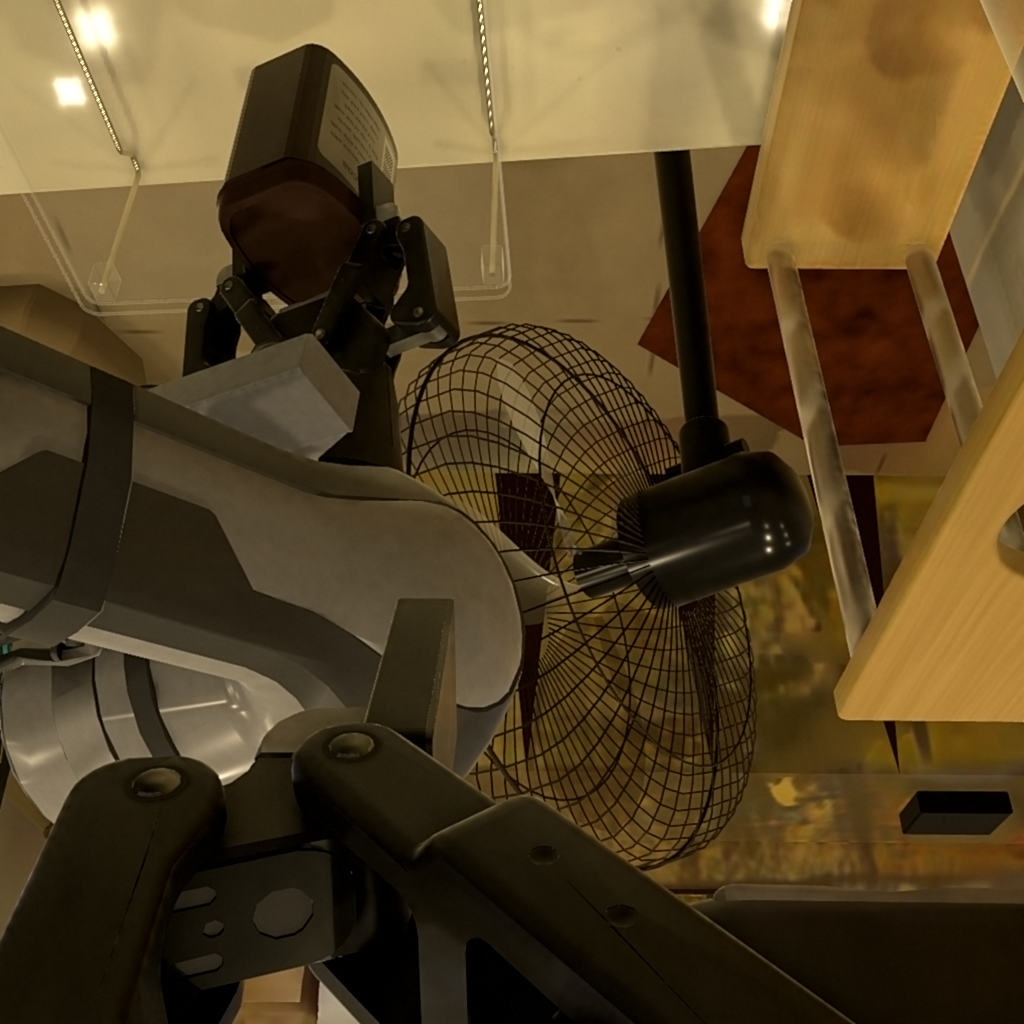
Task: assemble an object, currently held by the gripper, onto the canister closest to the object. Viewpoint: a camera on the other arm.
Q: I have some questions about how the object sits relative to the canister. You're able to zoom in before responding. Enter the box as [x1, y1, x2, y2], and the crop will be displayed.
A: [130, 20, 500, 390]
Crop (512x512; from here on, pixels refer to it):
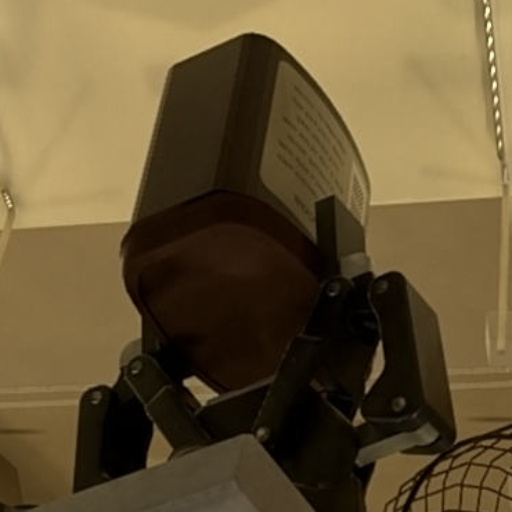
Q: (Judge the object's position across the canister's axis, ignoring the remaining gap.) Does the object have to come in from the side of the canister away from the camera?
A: No
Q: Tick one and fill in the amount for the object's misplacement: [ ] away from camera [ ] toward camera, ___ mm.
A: Toward camera, 19.9 mm
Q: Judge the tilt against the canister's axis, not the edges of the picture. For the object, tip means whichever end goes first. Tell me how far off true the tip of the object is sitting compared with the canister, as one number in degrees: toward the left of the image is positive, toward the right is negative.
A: 4.7°
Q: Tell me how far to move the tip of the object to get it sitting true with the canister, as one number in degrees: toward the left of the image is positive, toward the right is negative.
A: -4.7°
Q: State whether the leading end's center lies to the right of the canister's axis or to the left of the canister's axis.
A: right
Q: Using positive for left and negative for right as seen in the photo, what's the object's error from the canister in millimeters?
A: -3.9 mm
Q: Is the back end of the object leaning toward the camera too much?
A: No
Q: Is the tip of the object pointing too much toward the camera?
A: Yes
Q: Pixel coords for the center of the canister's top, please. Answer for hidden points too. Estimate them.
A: (244, 296)
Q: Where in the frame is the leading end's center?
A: (254, 302)
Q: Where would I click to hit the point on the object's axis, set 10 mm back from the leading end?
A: (252, 322)
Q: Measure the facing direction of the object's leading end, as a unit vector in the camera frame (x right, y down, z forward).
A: [-0.05, -0.86, 0.50]
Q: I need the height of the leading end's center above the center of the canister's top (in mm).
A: 23.8
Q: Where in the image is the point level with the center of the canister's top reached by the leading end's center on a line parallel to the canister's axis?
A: (261, 258)
